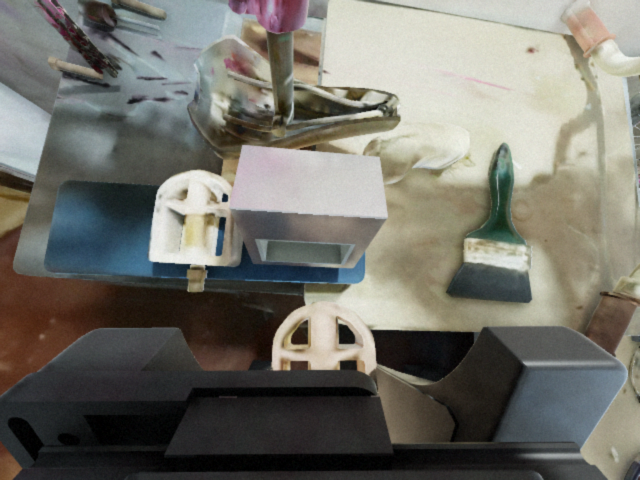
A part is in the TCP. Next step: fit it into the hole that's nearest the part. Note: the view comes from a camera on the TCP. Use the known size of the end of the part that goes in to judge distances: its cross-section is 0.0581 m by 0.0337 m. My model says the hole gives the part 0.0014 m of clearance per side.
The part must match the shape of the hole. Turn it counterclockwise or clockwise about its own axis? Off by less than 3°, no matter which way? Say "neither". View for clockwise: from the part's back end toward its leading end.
clockwise
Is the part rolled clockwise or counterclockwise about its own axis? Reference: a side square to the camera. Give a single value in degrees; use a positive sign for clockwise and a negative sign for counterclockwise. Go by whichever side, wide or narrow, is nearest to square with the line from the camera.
1
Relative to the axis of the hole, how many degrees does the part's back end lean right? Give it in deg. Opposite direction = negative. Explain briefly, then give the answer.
Leading end at (322, 303)
30 mm back along its center line: (323, 352)
If it were straight, that would be at (322, 353)
The difference has a component of 1.1 px right
At about 1.61 px/mm, that's 1.1 / 1.61 = 0.7 mm
Its back end leans asin(0.7 / 30) = 1° that way, so its leading end points left
Answer: 1
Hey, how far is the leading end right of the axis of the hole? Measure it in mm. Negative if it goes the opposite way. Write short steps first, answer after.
Leading end at (322, 303), hole at (304, 253)
Gap along the axis ≈ 36.4 mm
Pushed straight in, it lands at (323, 253)
Its miss has a component of 18.3 px right
Scale that way ≈ 1.35 px/mm
Offset = 18.3 / 1.35 = 13.6 mm
Answer: 13.6
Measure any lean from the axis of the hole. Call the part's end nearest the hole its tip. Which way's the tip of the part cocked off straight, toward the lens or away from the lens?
Toward
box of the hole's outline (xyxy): [259, 240, 350, 264]
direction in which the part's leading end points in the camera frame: [-0.01, -0.94, 0.34]
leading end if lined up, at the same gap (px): (302, 303)
